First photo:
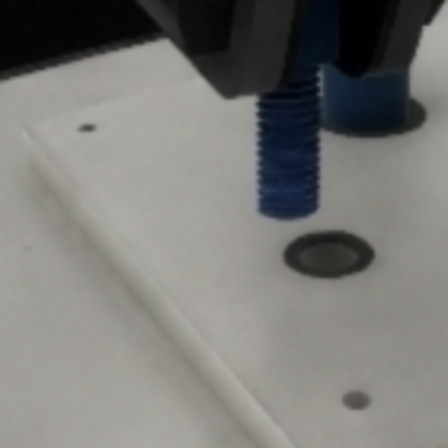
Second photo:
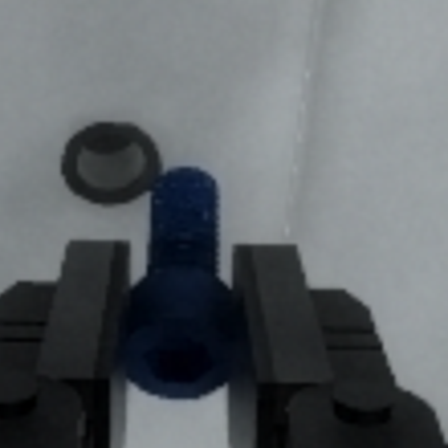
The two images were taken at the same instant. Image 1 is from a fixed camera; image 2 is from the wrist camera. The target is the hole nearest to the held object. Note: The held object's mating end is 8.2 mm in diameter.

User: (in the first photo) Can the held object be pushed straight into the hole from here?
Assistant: Not yet. Tilt the held object's back end 10 degrees toward the camera, pivoting on its leading end. Shift the held object 5.4 mm right and 7.0 mm away from the camera. Then push it straight in.
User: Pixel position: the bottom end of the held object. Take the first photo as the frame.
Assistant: (288, 210)
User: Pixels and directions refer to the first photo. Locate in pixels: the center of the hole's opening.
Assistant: (328, 253)
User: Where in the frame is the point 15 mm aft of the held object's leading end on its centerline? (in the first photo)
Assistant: (288, 99)
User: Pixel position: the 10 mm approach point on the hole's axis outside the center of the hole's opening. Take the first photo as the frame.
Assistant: (328, 192)
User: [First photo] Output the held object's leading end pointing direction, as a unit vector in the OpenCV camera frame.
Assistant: [0.03, 0.87, 0.49]
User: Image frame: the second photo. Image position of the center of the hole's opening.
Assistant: (111, 164)
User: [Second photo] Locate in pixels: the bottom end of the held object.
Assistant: (184, 189)
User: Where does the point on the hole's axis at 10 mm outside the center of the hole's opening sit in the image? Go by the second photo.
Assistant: (116, 206)
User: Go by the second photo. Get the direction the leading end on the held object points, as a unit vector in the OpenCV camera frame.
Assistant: [0.02, -0.62, 0.78]
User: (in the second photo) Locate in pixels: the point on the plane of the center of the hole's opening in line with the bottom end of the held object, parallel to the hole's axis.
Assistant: (175, 143)
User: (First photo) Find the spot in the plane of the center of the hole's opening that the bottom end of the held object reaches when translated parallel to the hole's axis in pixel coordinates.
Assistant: (290, 281)
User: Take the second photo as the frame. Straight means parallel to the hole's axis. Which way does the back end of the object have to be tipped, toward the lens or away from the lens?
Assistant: Toward the lens
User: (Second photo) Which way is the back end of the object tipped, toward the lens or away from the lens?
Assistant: Away from the lens
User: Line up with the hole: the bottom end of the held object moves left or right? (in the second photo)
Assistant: Left
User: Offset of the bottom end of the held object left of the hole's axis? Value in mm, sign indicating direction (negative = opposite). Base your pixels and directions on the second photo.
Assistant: -8.6
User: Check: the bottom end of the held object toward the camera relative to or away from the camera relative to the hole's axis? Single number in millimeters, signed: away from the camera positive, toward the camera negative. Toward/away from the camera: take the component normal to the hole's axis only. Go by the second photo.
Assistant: -1.7
